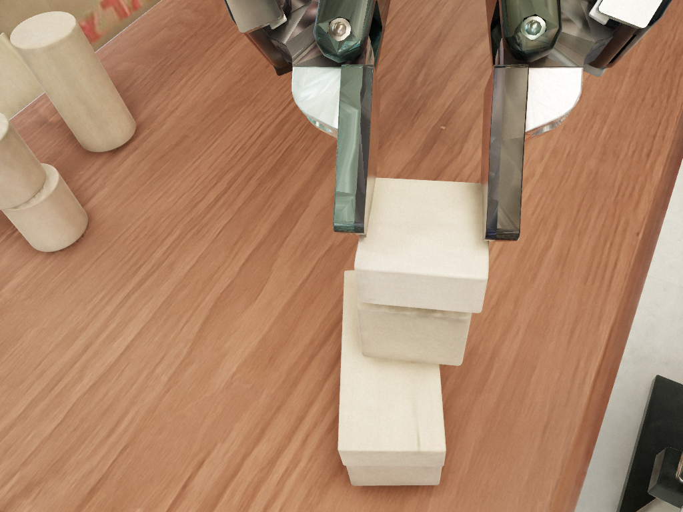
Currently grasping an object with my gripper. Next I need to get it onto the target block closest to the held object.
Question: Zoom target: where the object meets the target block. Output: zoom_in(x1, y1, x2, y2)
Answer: zoom_in(330, 220, 540, 430)
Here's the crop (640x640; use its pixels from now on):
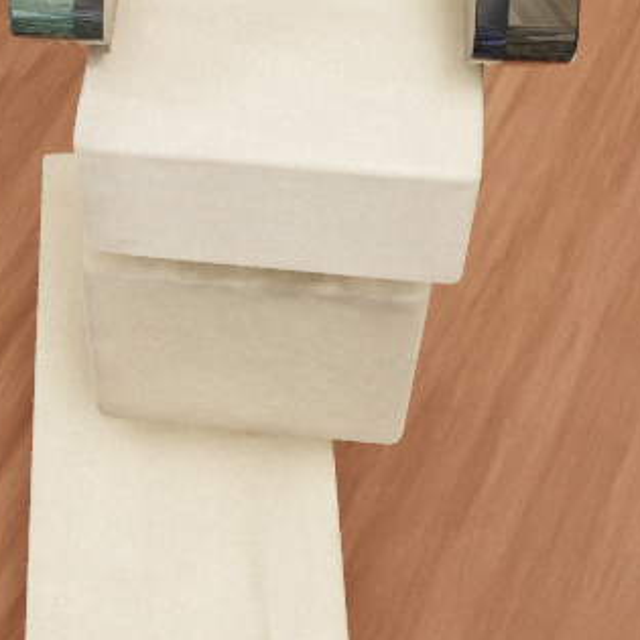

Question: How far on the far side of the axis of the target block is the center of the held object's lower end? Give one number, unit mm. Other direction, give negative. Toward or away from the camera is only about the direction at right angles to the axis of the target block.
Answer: -3.5

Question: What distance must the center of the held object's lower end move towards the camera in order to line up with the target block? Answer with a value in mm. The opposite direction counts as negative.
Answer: -3.5

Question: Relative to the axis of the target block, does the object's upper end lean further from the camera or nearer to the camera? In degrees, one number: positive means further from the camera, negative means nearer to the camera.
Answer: 1

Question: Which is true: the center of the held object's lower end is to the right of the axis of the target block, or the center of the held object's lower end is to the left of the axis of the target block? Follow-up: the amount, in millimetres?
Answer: Right, 1.6 mm
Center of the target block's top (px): (264,132)
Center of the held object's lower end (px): (283,125)
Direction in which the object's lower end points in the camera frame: [0.09, 0.61, 0.79]
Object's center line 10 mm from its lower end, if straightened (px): (285,50)
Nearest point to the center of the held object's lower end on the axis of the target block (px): (265,91)
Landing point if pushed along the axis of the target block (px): (282,165)
